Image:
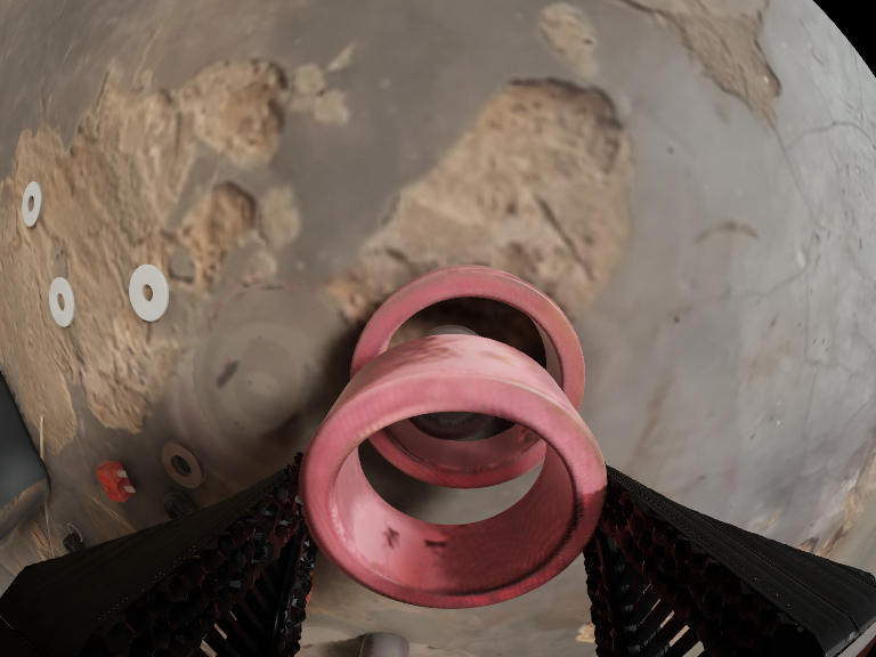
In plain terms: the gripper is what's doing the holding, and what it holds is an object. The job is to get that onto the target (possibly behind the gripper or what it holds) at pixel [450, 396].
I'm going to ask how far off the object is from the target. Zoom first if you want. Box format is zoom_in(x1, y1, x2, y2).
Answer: zoom_in(260, 280, 630, 650)
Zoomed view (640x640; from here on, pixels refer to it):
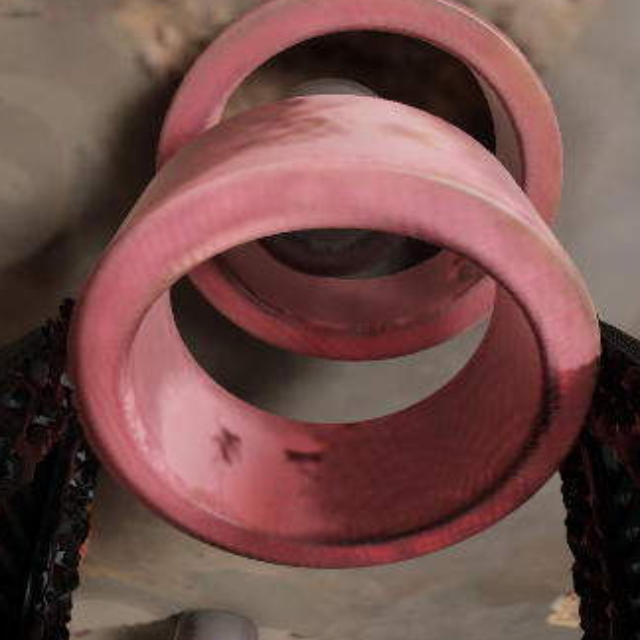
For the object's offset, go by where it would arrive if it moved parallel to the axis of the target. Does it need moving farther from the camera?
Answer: No.
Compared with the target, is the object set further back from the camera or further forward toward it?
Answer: Further back
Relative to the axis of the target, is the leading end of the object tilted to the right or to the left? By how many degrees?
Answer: 0 degrees
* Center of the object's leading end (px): (332, 300)
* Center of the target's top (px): (330, 202)
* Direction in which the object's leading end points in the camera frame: [0.03, -0.23, 0.97]
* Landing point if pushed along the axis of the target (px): (332, 292)
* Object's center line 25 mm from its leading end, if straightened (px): (333, 397)
